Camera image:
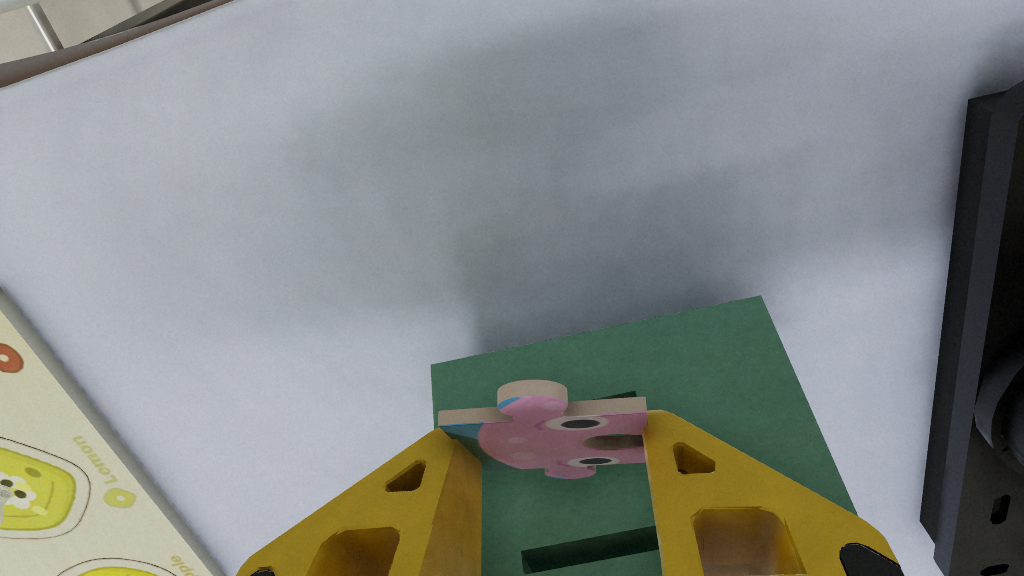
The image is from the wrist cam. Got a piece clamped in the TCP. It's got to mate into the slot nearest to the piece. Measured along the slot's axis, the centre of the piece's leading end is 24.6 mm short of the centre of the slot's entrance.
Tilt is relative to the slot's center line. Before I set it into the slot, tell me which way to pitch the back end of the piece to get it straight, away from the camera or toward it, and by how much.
Away from the camera by 11°
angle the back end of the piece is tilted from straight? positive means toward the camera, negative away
+11°
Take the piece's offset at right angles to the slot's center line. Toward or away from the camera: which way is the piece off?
Away from the camera
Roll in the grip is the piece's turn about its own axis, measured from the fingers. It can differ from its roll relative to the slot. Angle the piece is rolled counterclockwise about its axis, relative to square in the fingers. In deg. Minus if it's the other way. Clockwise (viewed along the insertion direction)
-1
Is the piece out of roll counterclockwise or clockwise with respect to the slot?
Clockwise
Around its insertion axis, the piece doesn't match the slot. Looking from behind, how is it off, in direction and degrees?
Clockwise by 9°
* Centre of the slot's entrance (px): (597, 548)
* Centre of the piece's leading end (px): (573, 472)
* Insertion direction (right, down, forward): [0.19, 0.61, 0.77]
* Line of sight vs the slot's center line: 19°
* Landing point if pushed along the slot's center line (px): (587, 519)
